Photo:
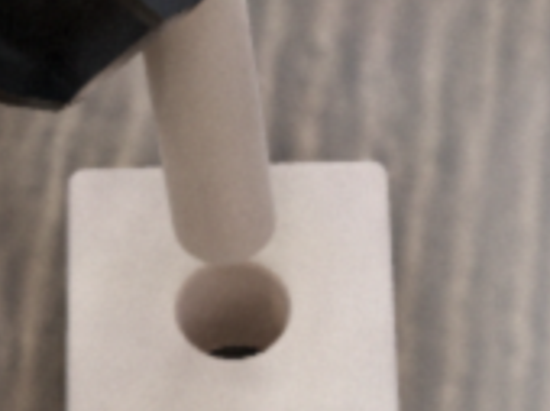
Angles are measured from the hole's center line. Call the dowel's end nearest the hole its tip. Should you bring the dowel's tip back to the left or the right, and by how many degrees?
The left, 3°

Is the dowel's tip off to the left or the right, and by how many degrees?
The right, 3°

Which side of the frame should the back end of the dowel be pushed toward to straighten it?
Right

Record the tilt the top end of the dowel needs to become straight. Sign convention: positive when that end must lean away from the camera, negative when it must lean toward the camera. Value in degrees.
-2°

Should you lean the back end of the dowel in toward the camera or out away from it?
toward

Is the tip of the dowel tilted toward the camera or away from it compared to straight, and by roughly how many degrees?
Toward the camera, 2°
